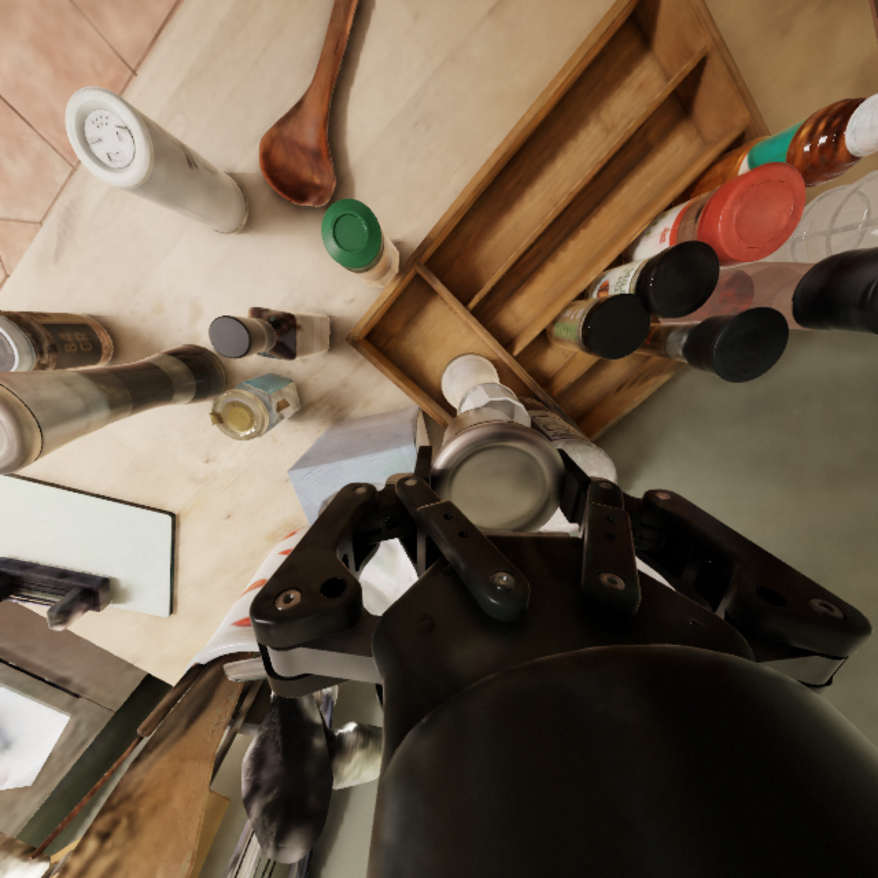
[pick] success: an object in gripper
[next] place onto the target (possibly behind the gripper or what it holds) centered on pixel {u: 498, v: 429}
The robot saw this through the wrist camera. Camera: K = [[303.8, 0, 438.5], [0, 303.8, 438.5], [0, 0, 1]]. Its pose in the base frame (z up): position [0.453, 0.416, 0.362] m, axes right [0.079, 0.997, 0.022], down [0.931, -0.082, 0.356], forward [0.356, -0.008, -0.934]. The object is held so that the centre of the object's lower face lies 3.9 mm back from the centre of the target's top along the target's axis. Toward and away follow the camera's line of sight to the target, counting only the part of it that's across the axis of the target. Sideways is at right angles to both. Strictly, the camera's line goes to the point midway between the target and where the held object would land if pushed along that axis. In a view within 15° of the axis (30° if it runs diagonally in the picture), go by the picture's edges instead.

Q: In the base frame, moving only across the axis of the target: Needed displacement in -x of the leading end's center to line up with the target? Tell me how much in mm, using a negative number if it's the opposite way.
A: 7.0
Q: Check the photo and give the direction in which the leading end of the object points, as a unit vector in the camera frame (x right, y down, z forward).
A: [0.00, -0.35, 0.94]
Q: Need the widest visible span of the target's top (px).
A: 66
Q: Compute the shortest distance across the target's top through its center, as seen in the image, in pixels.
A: 60
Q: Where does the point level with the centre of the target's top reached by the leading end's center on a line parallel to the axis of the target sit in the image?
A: (479, 440)
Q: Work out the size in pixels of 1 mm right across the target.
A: 1.6
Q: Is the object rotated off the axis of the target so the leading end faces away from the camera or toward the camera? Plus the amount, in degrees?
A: 1 degree away
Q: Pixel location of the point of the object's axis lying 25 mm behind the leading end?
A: (486, 458)
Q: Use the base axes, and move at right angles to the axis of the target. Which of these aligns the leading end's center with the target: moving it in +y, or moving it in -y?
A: +y
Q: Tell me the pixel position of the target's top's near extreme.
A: (484, 401)
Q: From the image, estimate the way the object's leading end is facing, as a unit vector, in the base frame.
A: [0.00, 0.02, -1.00]
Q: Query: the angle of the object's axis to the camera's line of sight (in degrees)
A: 23
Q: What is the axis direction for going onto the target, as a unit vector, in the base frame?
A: [0.00, 0.00, -1.00]
